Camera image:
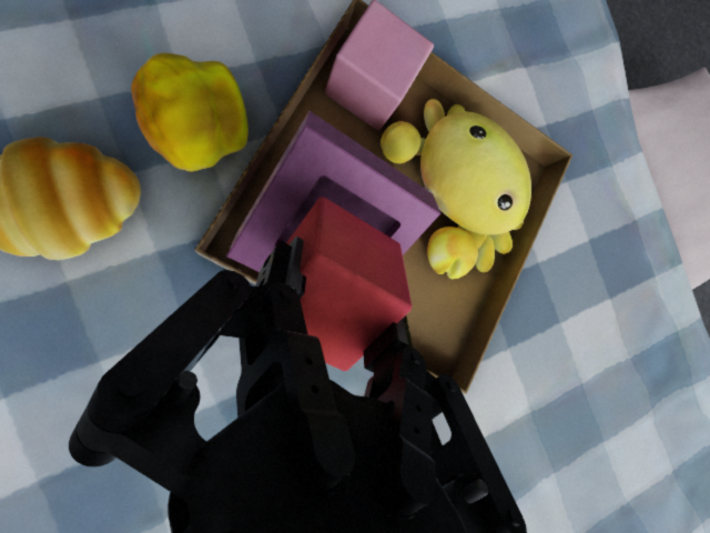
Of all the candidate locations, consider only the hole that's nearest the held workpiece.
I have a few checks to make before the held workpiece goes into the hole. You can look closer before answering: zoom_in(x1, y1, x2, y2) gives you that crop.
zoom_in(240, 150, 450, 360)
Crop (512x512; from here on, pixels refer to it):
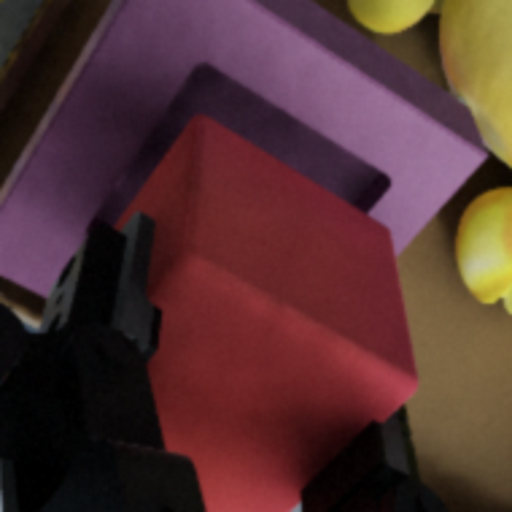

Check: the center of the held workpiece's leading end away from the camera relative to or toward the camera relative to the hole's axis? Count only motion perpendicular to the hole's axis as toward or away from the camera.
Away

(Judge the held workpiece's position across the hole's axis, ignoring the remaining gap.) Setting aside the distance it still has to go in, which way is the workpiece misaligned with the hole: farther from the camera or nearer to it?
Farther

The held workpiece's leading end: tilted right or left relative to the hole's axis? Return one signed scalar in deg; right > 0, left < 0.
-1

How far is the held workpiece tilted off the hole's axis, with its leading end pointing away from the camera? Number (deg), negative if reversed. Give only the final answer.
0

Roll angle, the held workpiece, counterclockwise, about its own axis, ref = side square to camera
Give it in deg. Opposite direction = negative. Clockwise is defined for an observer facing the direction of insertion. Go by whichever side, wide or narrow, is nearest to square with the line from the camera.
-33

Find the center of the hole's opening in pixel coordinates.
(236, 208)

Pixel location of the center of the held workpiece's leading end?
(232, 253)

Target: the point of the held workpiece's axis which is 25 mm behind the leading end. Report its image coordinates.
(230, 325)

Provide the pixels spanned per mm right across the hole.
4.4

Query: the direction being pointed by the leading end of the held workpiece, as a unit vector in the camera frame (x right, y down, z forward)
[-0.02, -0.59, 0.80]

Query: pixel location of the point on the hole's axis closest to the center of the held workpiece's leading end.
(234, 239)

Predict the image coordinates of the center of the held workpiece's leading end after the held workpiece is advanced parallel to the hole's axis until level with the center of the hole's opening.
(233, 222)
